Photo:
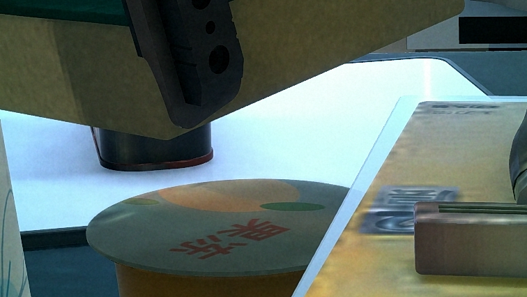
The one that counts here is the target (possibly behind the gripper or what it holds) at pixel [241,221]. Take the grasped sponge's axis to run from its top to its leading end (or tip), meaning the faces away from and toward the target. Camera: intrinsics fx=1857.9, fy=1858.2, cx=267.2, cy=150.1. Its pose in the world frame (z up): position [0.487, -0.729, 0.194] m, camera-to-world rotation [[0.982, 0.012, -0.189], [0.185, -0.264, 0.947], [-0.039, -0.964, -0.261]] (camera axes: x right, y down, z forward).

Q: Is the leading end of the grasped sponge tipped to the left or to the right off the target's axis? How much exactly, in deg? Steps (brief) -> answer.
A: Leading end at [226, 60]
10 mm back along its center line: [221, 23]
If it were straight, that would be at [224, 22]
The difference has a component of 3.5 px to the left
At about 3.91 px/mm, that's 3.5 / 3.91 = 0.9 mm
Its top leans asin(0.9 / 10) = 5° that way, so its leading end points to the right
=> 5° right
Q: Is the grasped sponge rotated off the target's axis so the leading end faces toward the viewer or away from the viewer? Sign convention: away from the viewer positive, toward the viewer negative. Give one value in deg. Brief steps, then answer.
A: Leading end at [226, 60]
10 mm back along its center line: [221, 23]
If it were straight, that would be at [224, 22]
The difference has a component of 0.4 px toward the viewer
At about 0.76 px/mm, that's 0.4 / 0.76 = 0.5 mm
Its top leans asin(0.5 / 10) = 3° that way, so its leading end points away from the viewer
=> 3
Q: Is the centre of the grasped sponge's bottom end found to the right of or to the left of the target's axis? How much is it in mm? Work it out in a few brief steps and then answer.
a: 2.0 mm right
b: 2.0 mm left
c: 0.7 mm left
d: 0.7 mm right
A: Leading end at [226, 60], target at [241, 221]
Gap along the axis ≈ 43.9 mm
Pushed straight on, it lands at [233, 223]
Its miss has a component of 7.6 px to the left
Scale that way ≈ 3.79 px/mm
Offset = 7.6 / 3.79 = 2.0 mm
=> b
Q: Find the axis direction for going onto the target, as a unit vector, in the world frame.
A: [0.00, 0.00, -1.00]
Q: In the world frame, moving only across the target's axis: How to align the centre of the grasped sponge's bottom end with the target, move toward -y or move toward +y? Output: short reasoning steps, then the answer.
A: Move to the right ≈ 2.0 mm, along [0.98, 0.21, 0.00]
Move away from the viewer ≈ 1.1 mm, along [-0.21, 0.98, 0.00]
y: 2.0 × 0.21 + 1.1 × 0.98 = 1.5 mm
=> +y
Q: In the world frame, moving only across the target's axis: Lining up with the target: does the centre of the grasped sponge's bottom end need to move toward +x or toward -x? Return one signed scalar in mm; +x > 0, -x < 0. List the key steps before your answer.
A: Move to the right ≈ 2.0 mm, along [0.98, 0.21, 0.00]
Move away from the viewer ≈ 1.1 mm, along [-0.21, 0.98, 0.00]
x: 2.0 × 0.98 + 1.1 × -0.21 = 1.7 mm
=> 1.7
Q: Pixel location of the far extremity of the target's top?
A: [239, 178]
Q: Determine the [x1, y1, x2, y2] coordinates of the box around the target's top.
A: [86, 178, 397, 272]
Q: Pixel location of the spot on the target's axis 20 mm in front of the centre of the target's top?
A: [238, 148]
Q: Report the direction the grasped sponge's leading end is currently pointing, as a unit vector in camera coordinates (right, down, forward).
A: [0.13, 0.94, 0.31]
